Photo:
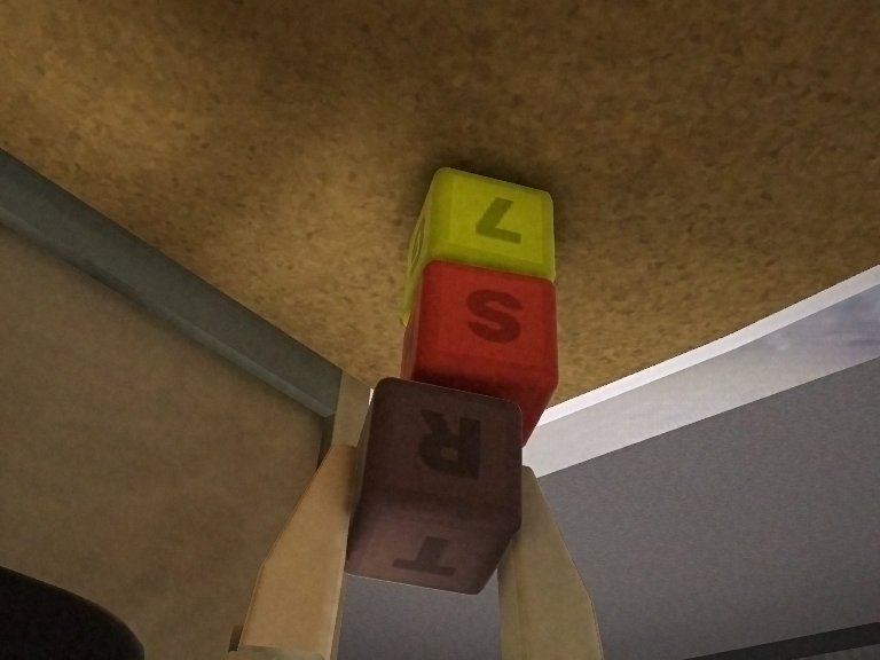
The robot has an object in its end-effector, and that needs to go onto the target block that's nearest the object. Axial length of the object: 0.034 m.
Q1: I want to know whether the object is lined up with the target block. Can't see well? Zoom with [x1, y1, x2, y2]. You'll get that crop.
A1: [260, 260, 630, 630]
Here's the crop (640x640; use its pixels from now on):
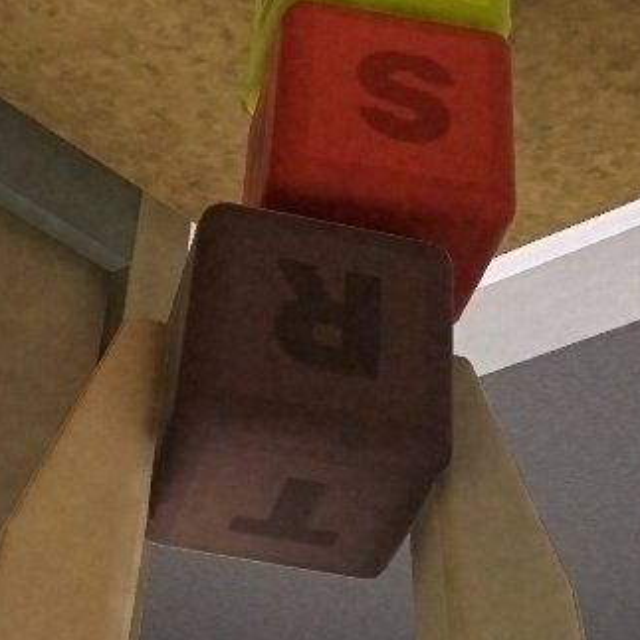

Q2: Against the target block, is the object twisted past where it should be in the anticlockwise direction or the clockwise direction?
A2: clockwise

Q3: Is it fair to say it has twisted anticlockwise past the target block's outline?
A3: No

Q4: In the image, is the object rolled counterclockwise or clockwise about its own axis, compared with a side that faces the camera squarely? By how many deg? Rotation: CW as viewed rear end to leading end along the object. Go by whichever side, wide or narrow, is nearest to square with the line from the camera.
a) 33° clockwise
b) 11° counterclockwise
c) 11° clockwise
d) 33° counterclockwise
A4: c

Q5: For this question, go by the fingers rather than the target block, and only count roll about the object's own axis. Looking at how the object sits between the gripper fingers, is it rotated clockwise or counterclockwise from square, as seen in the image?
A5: Clockwise

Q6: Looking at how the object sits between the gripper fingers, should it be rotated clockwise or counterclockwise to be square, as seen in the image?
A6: Counterclockwise

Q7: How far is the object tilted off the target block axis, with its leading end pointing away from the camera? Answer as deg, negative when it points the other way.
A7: +5

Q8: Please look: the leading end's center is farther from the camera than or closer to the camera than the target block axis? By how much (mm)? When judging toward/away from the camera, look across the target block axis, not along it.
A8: 0.4 mm closer

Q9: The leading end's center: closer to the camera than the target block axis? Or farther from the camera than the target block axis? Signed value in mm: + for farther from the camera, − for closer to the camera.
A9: -0.4
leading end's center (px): (303, 286)
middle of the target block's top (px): (369, 266)
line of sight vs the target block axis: 57°
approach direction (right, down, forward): [0.05, -0.79, 0.61]
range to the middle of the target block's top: 22.1 cm
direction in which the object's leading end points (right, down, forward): [0.06, -0.73, 0.68]
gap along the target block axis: 4.1 mm
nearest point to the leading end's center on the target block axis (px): (368, 291)
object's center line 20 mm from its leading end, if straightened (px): (295, 417)
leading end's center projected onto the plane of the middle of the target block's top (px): (305, 261)
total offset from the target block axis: 9.0 mm
